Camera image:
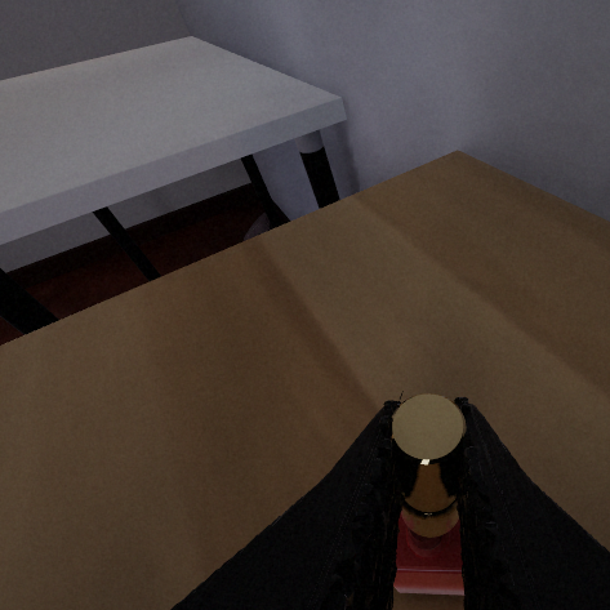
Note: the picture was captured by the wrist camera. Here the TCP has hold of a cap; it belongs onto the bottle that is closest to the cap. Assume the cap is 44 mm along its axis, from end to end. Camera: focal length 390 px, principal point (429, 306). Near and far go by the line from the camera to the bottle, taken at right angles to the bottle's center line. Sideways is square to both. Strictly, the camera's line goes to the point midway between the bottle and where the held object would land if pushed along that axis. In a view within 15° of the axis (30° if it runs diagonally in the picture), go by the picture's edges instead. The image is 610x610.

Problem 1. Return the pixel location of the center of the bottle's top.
(424, 523)
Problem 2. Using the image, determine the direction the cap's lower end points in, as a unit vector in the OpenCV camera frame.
[0.02, 0.70, 0.71]
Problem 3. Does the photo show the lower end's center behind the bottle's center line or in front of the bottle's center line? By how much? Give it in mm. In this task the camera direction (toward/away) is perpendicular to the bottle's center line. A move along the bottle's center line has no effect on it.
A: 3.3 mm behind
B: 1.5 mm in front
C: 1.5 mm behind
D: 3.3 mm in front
B
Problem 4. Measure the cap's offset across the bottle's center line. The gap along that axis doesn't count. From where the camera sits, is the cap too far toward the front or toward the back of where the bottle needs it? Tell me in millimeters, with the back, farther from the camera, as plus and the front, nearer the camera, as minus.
-1.5 mm
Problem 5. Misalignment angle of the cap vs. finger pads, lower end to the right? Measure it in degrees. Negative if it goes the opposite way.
0
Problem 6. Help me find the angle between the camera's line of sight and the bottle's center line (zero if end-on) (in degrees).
17
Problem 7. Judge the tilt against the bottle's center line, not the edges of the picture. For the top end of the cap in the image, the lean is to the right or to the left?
right
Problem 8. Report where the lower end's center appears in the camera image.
(430, 502)
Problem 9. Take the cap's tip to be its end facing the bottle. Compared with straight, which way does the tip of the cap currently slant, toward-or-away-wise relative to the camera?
Away from the camera
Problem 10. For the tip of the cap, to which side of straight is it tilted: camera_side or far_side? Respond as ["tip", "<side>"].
["tip", "far_side"]
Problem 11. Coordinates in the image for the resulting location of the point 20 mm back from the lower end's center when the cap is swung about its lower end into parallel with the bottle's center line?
(422, 473)
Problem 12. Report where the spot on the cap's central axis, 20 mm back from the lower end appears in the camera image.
(429, 473)
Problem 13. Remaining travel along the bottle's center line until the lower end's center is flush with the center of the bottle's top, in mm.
18.7 mm
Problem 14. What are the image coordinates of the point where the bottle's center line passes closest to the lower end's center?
(416, 502)
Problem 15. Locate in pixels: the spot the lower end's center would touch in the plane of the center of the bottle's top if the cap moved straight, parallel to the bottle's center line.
(437, 523)
